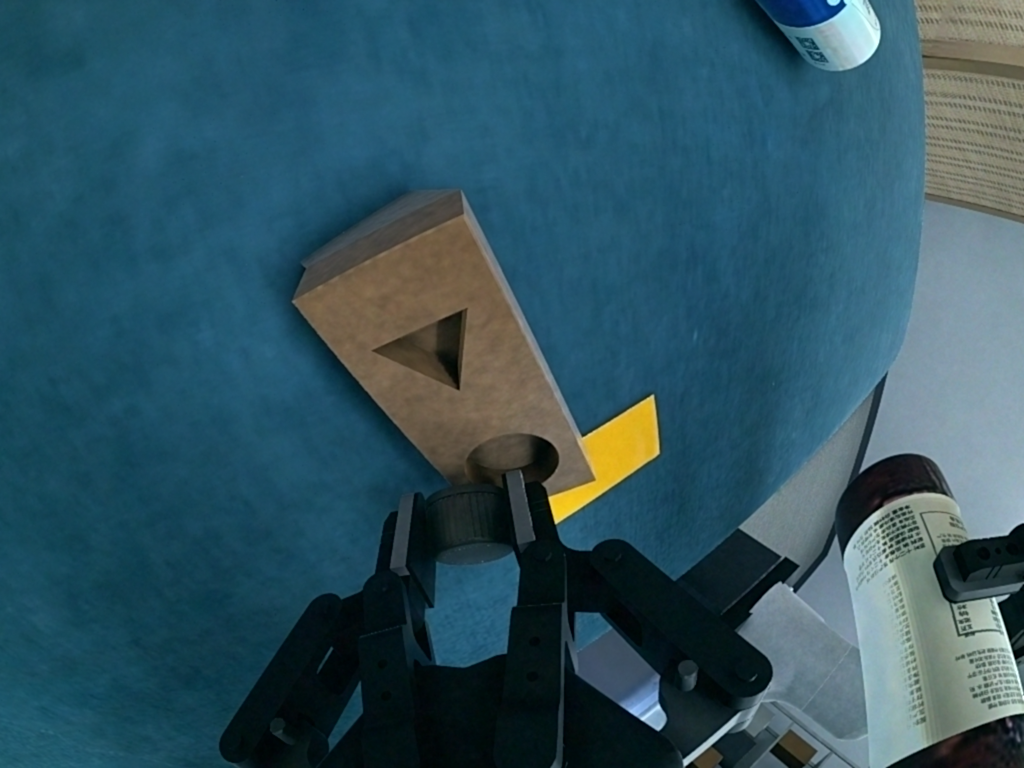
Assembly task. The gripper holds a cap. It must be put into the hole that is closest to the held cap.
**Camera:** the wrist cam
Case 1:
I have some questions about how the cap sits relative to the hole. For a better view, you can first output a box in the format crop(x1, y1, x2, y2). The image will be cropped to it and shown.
crop(330, 300, 680, 650)
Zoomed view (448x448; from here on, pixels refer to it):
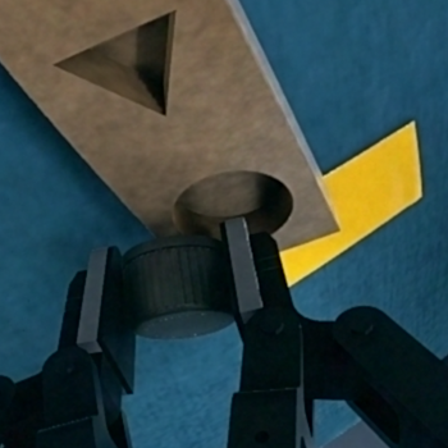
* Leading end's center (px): (175, 257)
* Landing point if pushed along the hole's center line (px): (171, 222)
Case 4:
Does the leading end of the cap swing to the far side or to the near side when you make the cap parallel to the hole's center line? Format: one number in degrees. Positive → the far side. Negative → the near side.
11.4
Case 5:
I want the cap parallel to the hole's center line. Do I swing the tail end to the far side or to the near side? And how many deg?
11.4° to the near side
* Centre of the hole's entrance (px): (233, 212)
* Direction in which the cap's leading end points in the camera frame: [-0.17, -0.80, 0.57]
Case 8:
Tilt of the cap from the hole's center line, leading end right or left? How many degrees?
1.8° left
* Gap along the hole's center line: 12.2 mm
